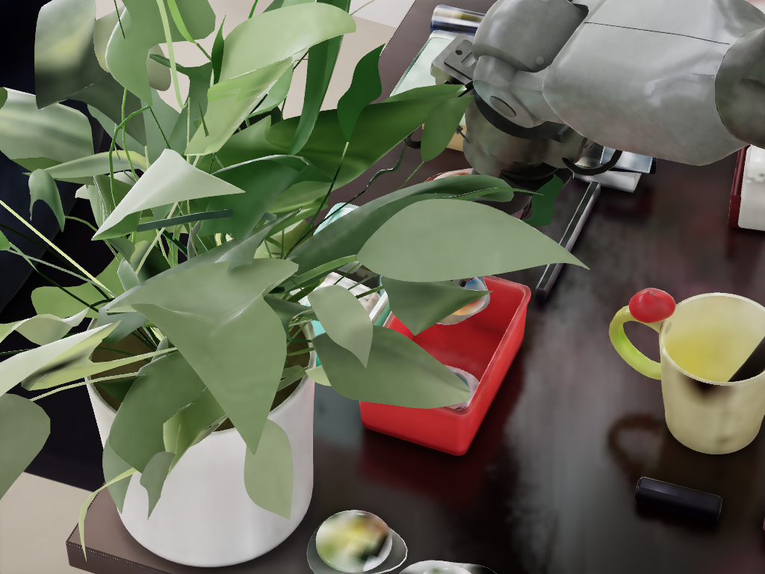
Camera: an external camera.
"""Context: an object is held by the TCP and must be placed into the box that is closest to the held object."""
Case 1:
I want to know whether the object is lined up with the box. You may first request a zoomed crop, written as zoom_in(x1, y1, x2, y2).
zoom_in(210, 70, 630, 490)
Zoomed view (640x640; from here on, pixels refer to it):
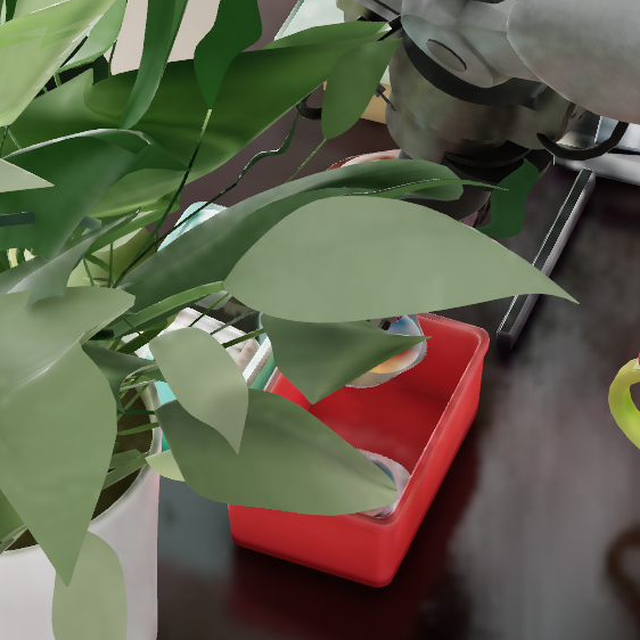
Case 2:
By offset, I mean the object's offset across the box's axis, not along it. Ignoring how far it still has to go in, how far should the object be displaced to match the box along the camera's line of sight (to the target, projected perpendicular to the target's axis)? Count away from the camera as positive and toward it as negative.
-38.3 mm
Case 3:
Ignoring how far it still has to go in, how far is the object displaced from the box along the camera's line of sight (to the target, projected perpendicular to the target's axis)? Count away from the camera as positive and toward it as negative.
+38.3 mm
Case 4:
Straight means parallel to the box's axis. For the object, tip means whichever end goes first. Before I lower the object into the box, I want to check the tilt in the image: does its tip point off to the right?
No
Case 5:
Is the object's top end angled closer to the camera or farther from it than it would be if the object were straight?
It's angled closer to the camera.
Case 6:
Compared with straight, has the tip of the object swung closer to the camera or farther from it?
farther
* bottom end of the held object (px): [365, 337]
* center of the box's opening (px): [356, 400]
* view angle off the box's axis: 43.0 deg
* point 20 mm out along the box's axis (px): [356, 373]
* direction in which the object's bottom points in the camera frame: [-0.09, 0.63, 0.77]
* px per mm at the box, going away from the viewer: 1.4
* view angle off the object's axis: 39.7 deg
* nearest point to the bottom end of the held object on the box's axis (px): [356, 391]
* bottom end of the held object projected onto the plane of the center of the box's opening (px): [365, 346]
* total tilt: 7.7 deg
